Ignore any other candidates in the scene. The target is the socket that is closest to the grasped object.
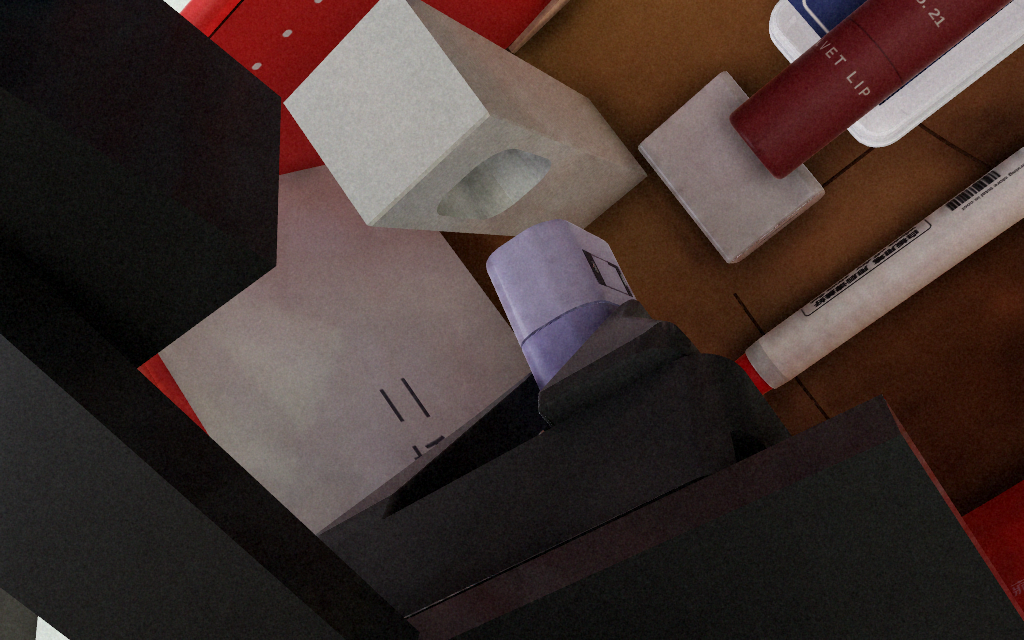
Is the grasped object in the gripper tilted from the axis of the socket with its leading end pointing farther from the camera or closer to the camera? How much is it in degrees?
Farther, 10.2 degrees
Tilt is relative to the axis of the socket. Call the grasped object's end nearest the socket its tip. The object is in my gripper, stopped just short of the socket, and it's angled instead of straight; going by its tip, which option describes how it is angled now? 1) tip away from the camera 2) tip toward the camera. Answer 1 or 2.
1
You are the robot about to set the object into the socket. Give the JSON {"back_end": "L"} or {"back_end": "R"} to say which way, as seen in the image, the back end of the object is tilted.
{"back_end": "L"}
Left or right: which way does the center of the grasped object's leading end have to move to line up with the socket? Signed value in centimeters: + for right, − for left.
-0.04
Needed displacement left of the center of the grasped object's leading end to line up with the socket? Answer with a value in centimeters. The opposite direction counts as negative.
+0.04
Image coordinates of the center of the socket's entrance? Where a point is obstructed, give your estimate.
(497, 186)
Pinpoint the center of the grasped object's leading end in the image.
(548, 253)
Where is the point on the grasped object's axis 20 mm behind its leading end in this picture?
(585, 331)
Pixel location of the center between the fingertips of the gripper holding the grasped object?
(603, 355)
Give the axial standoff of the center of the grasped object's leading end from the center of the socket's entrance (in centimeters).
1.97 cm
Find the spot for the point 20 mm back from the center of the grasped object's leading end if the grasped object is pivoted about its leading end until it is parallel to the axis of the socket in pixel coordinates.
(600, 325)
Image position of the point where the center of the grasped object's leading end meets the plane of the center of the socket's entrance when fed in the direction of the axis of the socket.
(498, 185)
